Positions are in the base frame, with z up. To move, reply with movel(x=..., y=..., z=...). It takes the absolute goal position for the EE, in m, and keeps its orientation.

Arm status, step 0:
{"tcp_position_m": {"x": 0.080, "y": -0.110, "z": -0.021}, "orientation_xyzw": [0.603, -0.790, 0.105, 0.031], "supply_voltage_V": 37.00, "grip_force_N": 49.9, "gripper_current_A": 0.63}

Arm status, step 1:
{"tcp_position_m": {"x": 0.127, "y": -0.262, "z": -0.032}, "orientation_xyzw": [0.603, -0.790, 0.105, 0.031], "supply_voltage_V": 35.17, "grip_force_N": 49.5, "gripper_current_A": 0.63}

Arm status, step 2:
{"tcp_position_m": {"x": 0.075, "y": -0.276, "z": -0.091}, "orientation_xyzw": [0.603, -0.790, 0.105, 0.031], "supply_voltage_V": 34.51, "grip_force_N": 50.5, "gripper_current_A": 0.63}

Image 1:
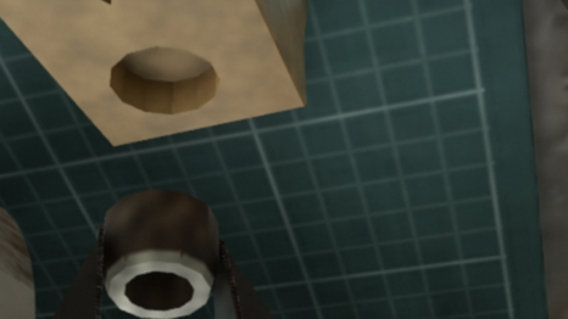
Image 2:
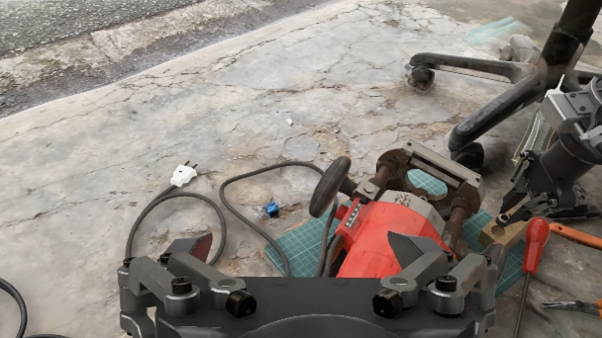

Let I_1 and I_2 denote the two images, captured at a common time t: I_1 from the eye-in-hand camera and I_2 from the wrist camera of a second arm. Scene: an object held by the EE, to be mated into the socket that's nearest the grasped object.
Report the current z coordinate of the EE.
-0.091

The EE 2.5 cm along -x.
movel(x=0.050, y=-0.276, z=-0.091)
